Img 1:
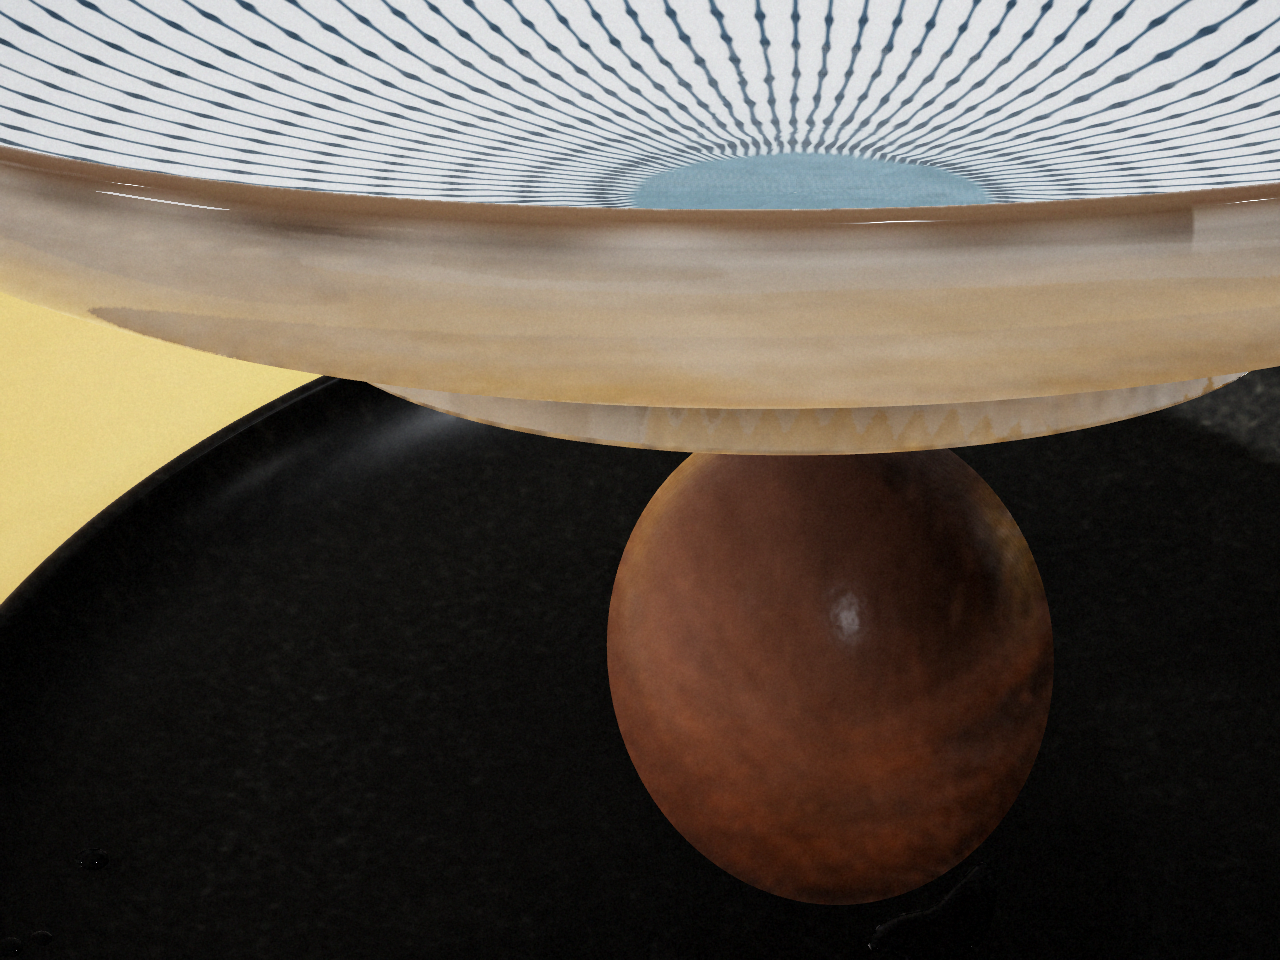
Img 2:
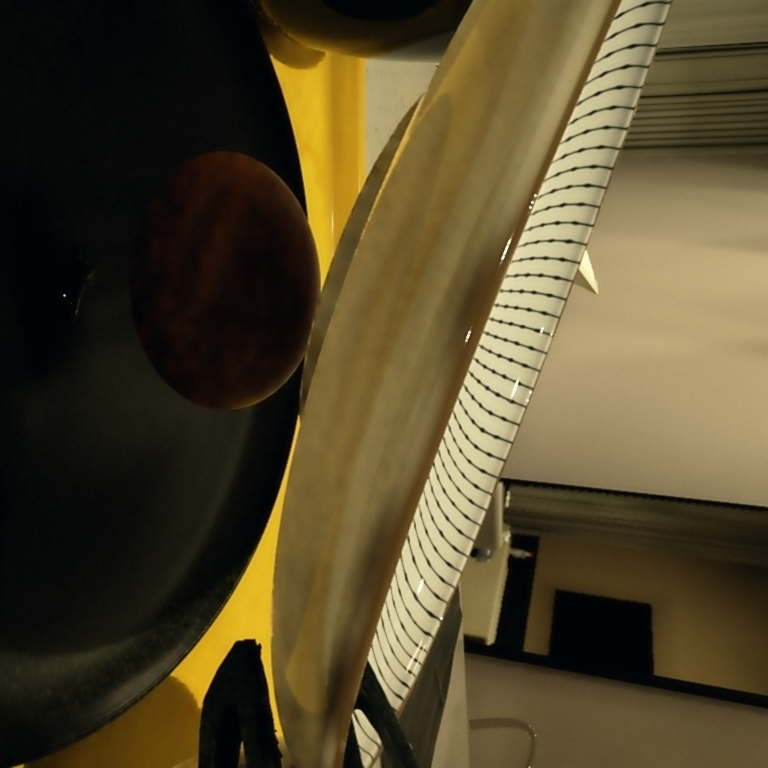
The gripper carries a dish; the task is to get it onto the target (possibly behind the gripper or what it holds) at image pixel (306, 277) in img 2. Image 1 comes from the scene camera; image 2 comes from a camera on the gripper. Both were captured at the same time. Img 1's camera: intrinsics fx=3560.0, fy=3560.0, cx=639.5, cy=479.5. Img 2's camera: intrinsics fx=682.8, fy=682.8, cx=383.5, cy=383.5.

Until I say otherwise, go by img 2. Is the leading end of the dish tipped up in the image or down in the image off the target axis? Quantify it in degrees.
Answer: 17° up
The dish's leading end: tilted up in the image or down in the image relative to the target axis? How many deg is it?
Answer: 17° up
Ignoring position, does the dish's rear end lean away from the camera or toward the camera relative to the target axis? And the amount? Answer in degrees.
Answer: 0°
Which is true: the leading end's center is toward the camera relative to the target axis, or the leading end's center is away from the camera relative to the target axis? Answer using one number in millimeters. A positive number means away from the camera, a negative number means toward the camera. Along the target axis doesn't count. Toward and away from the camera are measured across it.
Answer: 2
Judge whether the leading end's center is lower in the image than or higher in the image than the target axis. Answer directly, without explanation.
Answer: Lower
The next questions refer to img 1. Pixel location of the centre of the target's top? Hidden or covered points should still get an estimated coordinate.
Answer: (820, 498)
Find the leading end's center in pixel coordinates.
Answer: (794, 301)
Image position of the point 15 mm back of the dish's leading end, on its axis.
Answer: (797, 136)
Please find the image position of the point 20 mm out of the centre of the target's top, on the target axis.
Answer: (811, 315)
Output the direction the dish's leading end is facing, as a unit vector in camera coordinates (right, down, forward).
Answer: [0.00, 0.94, 0.34]
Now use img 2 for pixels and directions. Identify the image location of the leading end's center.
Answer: (397, 285)
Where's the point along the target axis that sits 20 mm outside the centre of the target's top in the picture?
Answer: (392, 279)
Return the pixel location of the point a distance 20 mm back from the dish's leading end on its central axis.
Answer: (484, 315)
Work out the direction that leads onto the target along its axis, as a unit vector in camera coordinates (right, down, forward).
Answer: [-0.95, -0.07, 0.29]
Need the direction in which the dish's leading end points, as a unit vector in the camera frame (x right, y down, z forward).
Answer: [-0.91, -0.35, 0.24]
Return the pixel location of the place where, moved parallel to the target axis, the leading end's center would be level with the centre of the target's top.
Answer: (309, 282)
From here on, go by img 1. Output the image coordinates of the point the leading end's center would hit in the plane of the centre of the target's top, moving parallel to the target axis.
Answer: (804, 489)
